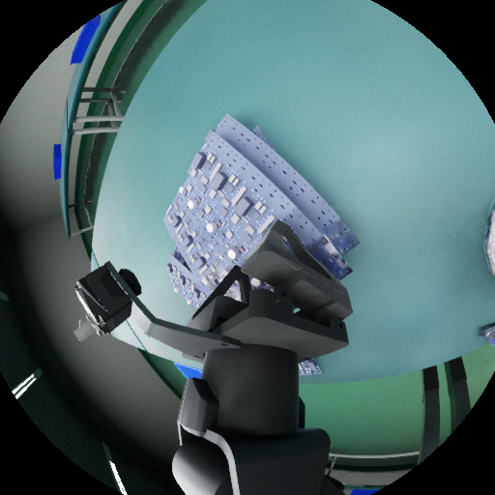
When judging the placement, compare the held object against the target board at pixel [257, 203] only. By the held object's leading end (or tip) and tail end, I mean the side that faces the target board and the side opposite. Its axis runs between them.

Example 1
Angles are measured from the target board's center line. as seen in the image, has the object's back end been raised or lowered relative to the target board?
it's been raised.
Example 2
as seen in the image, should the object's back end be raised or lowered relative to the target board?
it should be lowered.
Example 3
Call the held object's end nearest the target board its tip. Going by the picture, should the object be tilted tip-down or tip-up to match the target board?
tip-up
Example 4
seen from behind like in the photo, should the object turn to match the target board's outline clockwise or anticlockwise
clockwise
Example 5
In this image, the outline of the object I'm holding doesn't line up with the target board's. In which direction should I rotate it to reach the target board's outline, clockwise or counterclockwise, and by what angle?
Clockwise, 1.7°.
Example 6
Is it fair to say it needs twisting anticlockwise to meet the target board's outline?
No
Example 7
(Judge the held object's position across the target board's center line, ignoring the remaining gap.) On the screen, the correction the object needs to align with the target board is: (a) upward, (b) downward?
(a) upward
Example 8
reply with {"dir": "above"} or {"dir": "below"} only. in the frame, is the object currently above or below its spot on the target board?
{"dir": "below"}
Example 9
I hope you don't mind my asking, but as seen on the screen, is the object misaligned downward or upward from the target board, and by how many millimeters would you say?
Downward, 18.7 mm
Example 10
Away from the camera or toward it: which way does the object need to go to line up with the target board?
toward
